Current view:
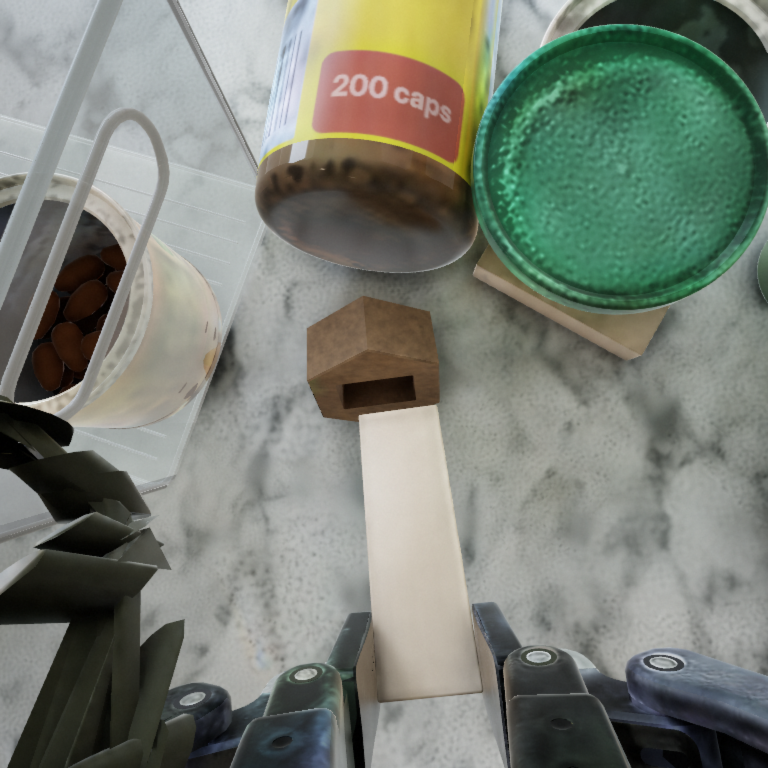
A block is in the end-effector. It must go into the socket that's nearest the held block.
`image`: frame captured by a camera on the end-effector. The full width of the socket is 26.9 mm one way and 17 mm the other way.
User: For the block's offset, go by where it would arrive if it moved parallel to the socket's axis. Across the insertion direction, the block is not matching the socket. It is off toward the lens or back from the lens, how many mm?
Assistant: Toward the lens, 8.8 mm.

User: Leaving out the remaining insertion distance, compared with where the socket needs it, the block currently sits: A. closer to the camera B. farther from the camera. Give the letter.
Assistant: A

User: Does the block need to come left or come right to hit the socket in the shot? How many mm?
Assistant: Left, 6.5 mm

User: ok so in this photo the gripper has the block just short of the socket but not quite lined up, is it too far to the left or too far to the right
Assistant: too far to the right

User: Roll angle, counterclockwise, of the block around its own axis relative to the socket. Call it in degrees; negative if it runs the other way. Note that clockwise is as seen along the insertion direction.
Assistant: 1

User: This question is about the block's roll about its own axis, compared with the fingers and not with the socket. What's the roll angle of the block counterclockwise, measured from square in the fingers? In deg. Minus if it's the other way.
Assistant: 2
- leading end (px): (399, 419)
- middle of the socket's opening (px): (377, 393)
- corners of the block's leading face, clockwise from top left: (358, 414), (436, 403), (438, 424), (365, 434)
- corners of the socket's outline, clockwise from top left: (335, 385), (413, 375), (416, 400), (343, 409)
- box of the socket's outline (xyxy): [335, 375, 416, 409]
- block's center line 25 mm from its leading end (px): (408, 494)
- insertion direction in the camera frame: [-0.09, -0.84, 0.54]
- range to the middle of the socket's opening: 17.5 cm
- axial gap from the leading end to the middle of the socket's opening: 16.3 mm
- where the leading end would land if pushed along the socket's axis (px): (394, 377)
